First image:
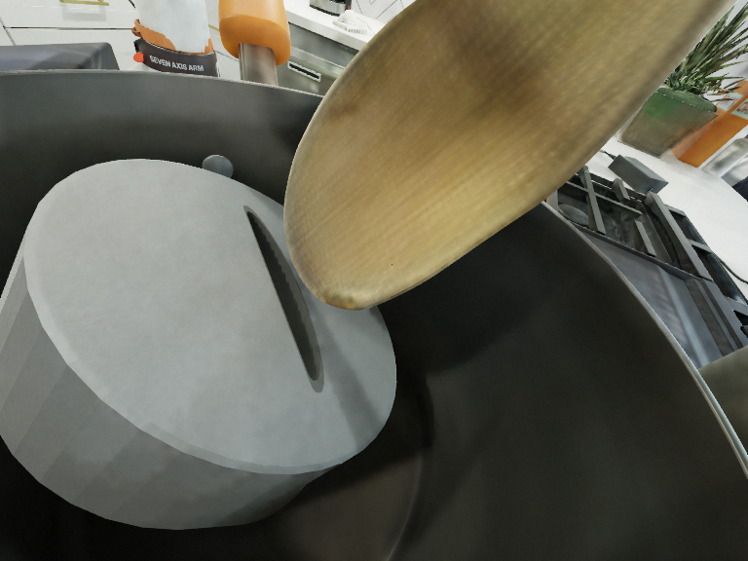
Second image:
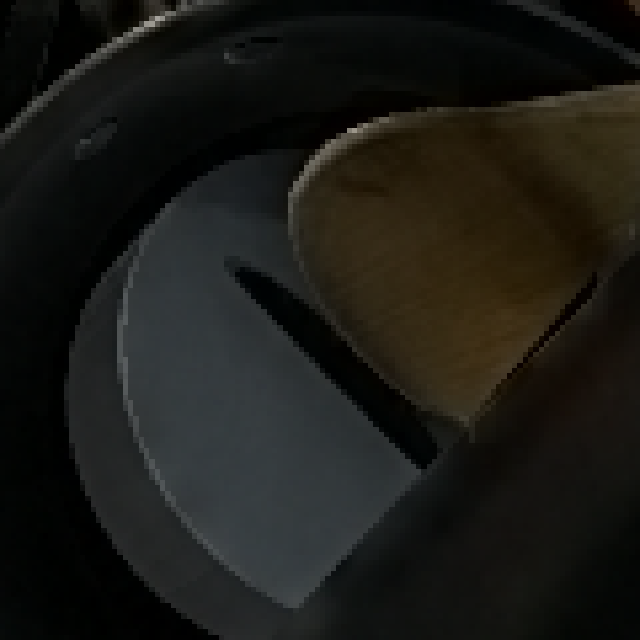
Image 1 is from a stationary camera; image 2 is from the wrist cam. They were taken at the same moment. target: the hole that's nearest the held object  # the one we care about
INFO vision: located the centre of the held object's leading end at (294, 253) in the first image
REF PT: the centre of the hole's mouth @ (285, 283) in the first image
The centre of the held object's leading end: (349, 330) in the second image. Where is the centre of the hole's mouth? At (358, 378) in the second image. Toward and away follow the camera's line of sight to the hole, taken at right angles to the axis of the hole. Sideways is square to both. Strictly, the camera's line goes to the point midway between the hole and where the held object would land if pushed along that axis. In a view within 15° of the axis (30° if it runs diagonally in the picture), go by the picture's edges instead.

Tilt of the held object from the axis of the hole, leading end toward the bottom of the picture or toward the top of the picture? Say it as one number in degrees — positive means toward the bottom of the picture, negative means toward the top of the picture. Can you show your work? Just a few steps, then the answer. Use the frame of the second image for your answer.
Leading end at (349, 330)
50 mm back along its center line: (517, 260)
If it were straight, that would be at (494, 222)
The difference has a component of 44.4 px toward the bottom of the picture
At about 6.31 px/mm, that's 44.4 / 6.31 = 7.0 mm
Its rear end leans asin(7.0 / 50) = 8° that way, so its leading end points toward the top of the picture
So: -8
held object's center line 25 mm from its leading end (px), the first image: (353, 200)
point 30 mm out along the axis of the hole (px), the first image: (356, 208)
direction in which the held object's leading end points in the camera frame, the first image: [-0.74, 0.51, 0.43]
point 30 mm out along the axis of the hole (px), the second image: (439, 322)
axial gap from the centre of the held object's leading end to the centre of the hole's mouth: 5.3 mm
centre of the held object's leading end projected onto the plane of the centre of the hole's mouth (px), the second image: (336, 340)
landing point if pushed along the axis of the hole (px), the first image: (284, 264)
